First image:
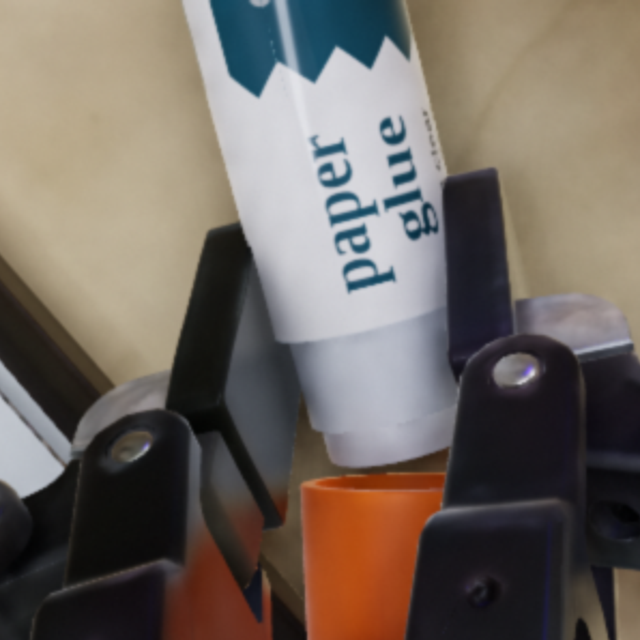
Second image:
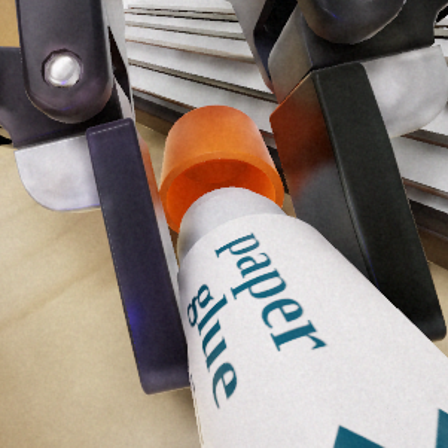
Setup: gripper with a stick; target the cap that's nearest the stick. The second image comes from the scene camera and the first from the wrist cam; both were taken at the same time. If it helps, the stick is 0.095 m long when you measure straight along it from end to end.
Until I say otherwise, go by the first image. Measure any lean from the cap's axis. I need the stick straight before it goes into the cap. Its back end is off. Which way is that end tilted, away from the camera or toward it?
Toward the camera.
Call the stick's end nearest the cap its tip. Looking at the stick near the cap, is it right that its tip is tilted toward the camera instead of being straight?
No
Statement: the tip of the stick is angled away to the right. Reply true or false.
true
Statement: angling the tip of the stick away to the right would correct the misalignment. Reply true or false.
false
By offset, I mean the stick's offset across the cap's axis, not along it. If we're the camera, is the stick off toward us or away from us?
away from us
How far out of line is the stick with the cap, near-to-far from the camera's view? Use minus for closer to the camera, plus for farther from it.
+3.6 mm
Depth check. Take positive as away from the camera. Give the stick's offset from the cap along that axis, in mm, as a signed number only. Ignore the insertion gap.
+3.6
